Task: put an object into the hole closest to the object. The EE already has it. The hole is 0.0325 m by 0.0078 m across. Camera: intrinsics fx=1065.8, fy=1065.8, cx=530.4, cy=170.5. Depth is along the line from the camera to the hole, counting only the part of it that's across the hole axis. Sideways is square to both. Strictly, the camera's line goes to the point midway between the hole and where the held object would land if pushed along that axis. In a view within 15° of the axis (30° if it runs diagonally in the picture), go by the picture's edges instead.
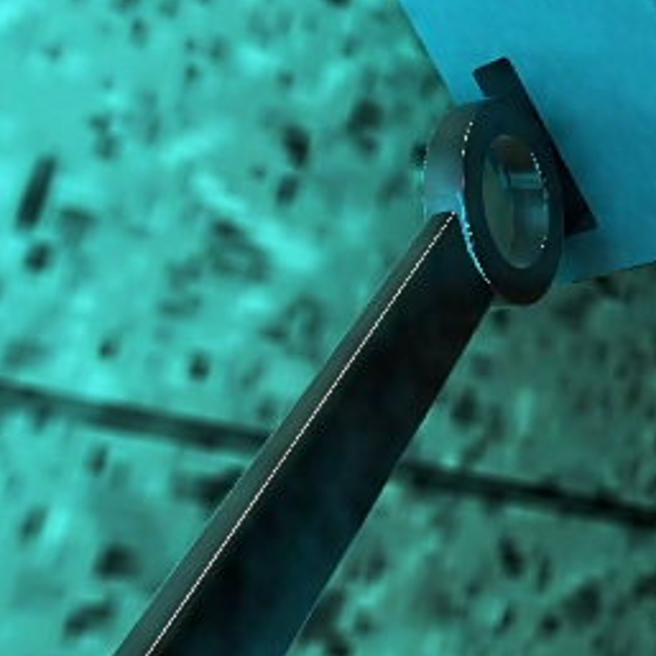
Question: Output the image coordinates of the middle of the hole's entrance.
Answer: (536, 150)
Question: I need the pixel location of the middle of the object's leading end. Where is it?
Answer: (533, 150)
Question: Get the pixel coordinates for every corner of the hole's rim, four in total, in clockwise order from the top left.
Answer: (470, 71), (507, 55), (600, 227), (562, 238)
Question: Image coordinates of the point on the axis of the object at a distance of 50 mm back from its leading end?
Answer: (402, 349)
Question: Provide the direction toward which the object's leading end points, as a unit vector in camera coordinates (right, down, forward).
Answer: [0.33, -0.52, 0.79]
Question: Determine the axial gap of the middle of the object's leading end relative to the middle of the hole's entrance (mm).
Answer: 1.0 mm
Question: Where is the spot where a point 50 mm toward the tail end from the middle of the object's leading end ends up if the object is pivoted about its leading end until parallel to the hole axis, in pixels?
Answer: (364, 323)
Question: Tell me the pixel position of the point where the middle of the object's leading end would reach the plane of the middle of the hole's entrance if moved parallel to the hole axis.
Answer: (535, 147)
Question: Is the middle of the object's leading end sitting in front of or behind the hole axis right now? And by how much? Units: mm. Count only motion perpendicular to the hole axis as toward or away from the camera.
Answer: In front, 0.3 mm
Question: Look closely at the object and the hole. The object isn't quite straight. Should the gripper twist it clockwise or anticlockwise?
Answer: anticlockwise
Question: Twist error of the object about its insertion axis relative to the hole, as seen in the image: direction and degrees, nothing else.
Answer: clockwise 11°
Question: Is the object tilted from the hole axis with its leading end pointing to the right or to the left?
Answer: Left
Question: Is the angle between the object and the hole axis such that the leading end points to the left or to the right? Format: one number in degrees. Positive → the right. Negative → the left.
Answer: -7
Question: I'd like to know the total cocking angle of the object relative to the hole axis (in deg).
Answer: 7°
